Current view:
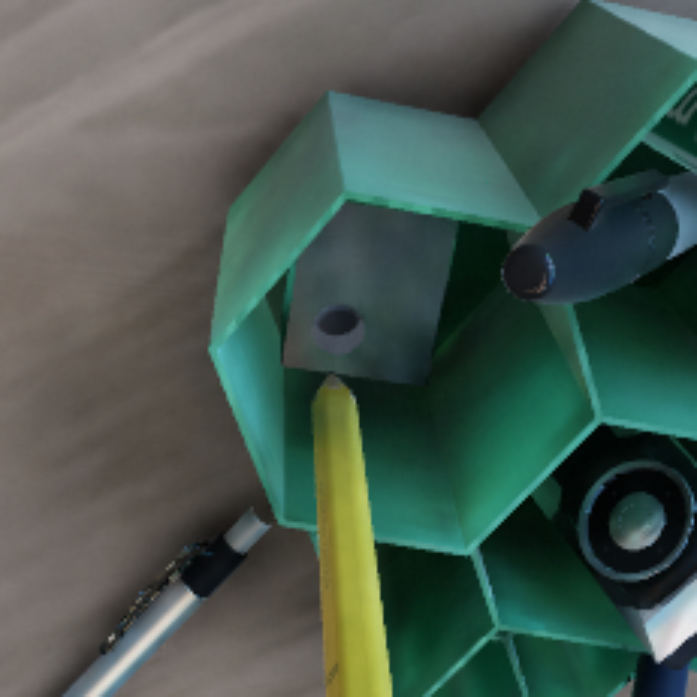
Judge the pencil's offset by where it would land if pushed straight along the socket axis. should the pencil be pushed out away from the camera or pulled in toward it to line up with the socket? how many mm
pulled in toward the camera, 3.6 mm
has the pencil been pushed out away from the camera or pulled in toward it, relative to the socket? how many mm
pushed out away from the camera, 3.6 mm
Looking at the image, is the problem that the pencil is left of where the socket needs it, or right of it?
It's left of it.
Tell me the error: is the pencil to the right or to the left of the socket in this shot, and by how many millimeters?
To the left, 2.0 millimeters
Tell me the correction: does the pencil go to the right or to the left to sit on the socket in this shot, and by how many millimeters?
To the right, 2.0 millimeters
